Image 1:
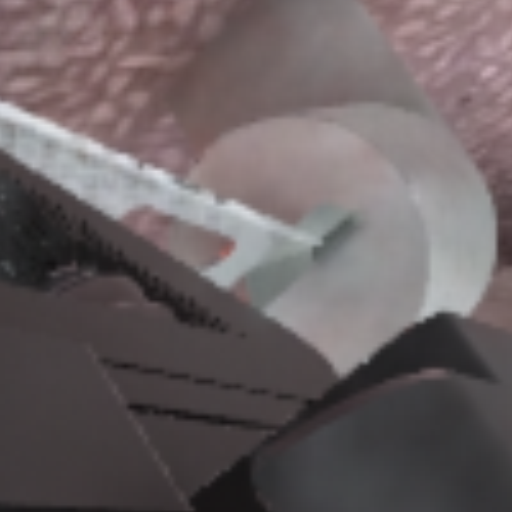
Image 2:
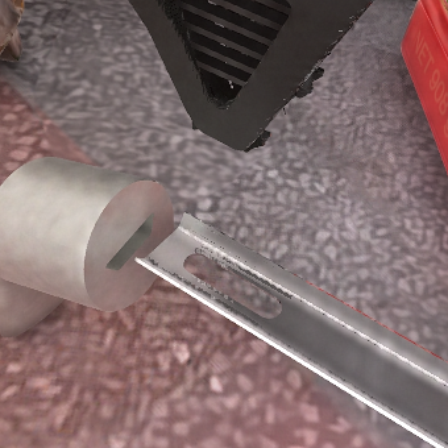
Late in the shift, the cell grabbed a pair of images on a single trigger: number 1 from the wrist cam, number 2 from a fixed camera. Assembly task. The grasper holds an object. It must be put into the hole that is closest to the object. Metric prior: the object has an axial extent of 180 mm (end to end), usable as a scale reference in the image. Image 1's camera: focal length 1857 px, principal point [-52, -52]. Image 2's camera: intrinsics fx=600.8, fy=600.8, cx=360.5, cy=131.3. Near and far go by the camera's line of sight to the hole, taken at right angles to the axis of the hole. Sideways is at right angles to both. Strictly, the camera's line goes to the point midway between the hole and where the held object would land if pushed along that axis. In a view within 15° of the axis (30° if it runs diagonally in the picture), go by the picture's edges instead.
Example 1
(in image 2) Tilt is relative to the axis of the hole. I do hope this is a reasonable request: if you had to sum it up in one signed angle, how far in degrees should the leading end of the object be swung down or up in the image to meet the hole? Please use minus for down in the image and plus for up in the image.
-13.9°

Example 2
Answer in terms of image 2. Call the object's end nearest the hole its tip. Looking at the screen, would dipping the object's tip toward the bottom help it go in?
Yes

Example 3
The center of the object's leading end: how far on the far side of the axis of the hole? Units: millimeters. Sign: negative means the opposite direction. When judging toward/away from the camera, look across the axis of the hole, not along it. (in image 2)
2.6

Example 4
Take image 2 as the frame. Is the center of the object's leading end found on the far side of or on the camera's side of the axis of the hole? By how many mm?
Far side, 2.6 mm

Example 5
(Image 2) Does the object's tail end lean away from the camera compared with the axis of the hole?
Yes

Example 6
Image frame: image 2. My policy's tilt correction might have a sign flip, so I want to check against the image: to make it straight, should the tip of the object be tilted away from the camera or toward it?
The tip should be tilted away from the camera.
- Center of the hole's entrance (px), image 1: [294, 252]
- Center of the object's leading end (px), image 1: [255, 278]
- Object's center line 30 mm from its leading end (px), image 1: [165, 245]
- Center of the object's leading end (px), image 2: [161, 239]
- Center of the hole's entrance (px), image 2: [133, 244]
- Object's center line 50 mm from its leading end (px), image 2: [303, 323]
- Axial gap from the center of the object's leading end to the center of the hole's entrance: 6.9 mm
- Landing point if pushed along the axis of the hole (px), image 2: [142, 234]
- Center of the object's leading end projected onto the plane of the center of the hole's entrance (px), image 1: [273, 272]
